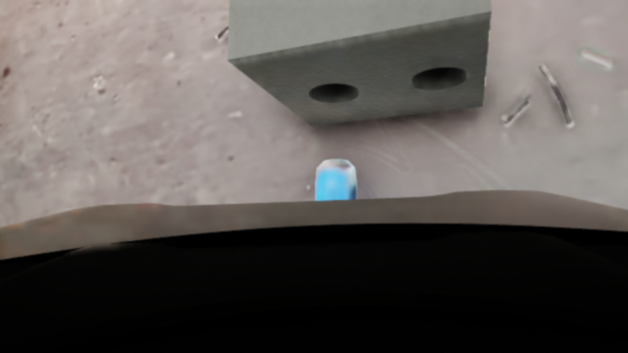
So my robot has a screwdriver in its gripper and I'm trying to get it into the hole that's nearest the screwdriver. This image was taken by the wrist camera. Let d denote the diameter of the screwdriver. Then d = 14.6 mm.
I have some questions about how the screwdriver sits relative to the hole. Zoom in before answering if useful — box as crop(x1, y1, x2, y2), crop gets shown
crop(220, 40, 400, 220)
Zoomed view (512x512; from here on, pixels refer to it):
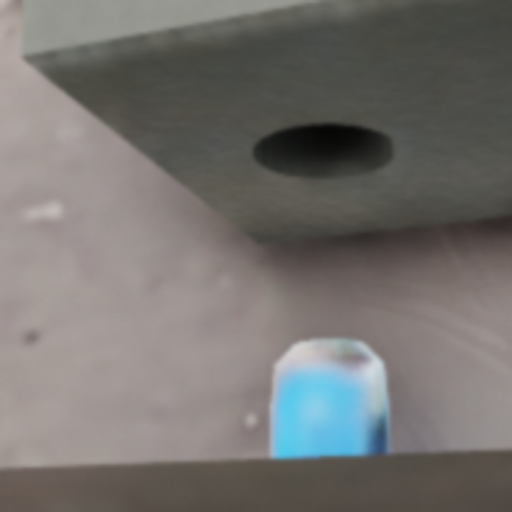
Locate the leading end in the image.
x=329, y=341
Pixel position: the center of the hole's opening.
x=324, y=152
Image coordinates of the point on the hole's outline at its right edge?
x=397, y=151
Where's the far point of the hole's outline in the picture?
x=325, y=178
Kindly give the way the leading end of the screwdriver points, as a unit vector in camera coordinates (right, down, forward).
[0.00, -0.99, 0.16]
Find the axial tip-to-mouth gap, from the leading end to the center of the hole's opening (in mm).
23.9
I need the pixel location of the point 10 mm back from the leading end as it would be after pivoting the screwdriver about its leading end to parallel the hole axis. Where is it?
x=329, y=421
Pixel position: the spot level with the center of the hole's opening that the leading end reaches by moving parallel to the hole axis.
x=327, y=159
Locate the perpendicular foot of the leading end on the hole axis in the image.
x=326, y=338
